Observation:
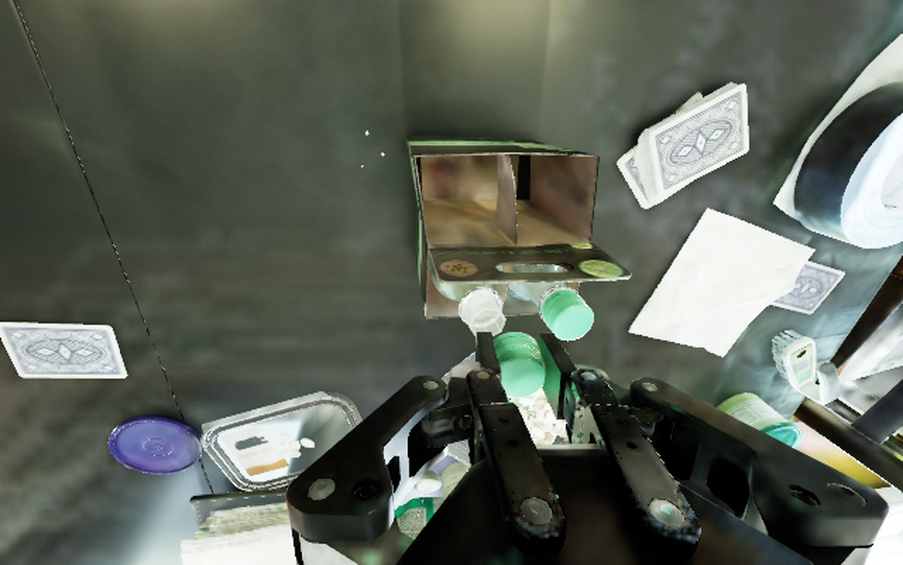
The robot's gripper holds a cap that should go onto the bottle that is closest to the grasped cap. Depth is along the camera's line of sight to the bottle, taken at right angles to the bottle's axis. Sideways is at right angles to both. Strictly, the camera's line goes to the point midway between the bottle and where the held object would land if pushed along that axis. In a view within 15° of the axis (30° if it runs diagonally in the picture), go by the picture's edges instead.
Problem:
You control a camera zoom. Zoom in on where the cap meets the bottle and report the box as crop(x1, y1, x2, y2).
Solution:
crop(420, 260, 570, 410)
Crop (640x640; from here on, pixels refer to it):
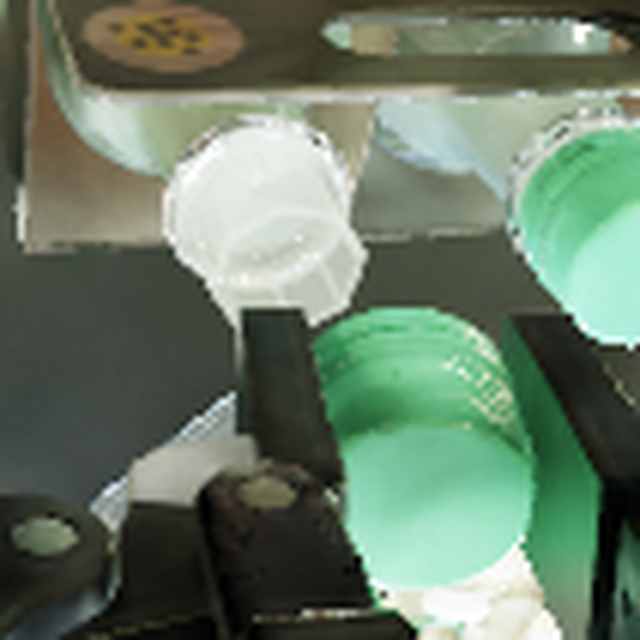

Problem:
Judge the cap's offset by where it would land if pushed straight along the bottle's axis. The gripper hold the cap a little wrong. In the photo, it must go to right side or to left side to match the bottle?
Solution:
Left side

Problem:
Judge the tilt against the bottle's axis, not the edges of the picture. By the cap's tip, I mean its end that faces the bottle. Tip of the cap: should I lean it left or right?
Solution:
Left.

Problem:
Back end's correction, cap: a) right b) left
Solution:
a

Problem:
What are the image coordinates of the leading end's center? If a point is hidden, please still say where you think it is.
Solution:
(396, 394)

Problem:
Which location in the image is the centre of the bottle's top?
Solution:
(287, 272)

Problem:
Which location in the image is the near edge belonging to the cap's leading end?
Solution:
(360, 312)

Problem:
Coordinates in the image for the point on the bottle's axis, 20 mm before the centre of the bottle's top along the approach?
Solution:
(328, 366)

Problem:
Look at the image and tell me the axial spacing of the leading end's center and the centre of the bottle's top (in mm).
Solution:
28.4

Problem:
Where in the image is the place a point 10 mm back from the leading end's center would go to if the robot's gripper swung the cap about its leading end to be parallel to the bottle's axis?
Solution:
(424, 453)
